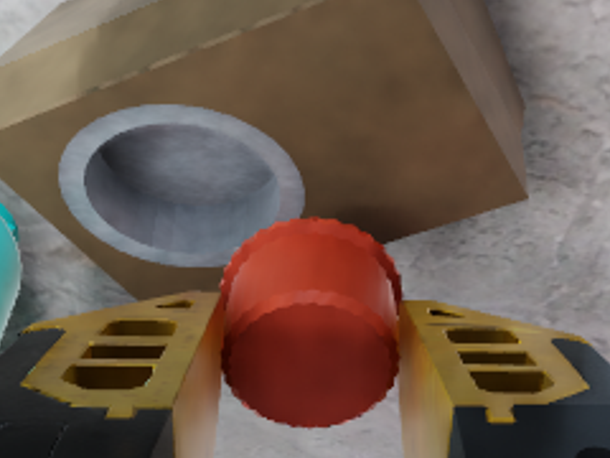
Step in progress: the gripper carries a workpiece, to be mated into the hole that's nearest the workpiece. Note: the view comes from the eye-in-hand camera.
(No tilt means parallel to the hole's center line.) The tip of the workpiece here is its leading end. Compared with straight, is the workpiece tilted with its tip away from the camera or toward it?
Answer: It's tilted with its tip away from the camera.
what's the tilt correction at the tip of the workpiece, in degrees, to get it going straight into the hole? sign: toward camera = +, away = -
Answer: +17.7°
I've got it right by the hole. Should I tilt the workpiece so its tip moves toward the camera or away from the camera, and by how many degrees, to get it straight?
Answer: Tip toward the camera, 17.7°
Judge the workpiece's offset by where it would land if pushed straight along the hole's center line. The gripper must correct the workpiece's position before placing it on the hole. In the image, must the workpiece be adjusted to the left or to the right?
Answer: To the left
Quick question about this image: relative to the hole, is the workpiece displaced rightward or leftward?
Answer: It's displaced rightward.
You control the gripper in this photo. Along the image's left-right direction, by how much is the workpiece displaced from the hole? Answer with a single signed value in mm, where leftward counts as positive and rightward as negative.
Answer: -24.6 mm
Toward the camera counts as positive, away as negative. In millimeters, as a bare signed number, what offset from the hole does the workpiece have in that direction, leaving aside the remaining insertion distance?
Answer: -4.8
